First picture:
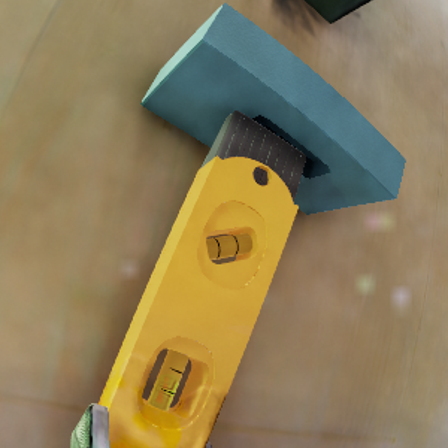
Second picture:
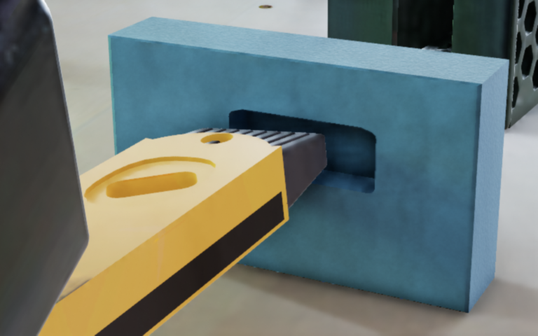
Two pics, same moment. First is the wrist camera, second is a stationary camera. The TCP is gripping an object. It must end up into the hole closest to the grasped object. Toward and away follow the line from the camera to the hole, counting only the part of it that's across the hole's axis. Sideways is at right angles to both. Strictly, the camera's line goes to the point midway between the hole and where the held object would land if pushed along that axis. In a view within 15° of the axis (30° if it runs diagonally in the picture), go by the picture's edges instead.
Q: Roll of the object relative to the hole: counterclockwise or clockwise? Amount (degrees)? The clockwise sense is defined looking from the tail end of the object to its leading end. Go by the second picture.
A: Counterclockwise, 6°
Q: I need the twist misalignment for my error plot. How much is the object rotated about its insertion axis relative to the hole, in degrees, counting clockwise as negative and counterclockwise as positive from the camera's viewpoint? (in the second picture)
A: 6°
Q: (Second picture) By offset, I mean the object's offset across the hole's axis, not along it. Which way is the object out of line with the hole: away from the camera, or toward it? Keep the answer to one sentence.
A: It is out of line away from the camera.
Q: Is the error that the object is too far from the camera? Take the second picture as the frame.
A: Yes
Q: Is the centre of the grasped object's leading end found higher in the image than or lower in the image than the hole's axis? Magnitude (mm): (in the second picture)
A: Higher, 6.8 mm
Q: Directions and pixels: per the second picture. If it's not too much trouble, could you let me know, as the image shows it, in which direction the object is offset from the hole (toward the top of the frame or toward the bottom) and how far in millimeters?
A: Toward the top of the frame, 6.8 mm
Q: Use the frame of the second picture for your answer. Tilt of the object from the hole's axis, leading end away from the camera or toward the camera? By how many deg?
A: 0°
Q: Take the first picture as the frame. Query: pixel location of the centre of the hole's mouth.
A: [286, 148]
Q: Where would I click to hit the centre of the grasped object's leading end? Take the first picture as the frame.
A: [268, 135]
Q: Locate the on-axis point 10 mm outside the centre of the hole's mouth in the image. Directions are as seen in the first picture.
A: [280, 165]
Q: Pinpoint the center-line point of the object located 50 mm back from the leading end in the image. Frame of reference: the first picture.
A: [229, 229]
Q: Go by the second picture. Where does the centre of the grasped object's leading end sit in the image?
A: [264, 145]
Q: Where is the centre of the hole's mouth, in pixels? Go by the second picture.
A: [300, 150]
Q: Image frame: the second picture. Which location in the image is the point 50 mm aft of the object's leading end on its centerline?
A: [172, 208]
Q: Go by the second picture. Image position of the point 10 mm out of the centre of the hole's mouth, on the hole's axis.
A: [284, 161]
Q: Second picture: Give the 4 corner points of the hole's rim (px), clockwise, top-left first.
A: [228, 107], [376, 129], [374, 194], [229, 168]
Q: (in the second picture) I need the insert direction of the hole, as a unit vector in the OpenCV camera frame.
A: [0.45, -0.33, 0.83]
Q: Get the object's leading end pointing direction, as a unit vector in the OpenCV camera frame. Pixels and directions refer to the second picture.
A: [0.45, -0.33, 0.83]
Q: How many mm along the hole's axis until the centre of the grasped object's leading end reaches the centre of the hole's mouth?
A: 0.1 mm
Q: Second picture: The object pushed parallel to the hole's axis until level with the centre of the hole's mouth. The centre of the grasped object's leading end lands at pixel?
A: [264, 145]
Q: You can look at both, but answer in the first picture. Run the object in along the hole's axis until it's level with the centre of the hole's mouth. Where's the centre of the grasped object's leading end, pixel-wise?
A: [268, 135]
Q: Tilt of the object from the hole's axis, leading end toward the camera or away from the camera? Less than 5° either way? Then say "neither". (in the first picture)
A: neither
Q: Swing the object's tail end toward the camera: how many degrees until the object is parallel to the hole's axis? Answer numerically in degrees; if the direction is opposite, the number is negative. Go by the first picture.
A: 0
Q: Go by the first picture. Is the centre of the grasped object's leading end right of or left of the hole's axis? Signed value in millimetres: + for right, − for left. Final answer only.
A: -10.0
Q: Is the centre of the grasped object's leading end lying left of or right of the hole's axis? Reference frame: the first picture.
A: Left
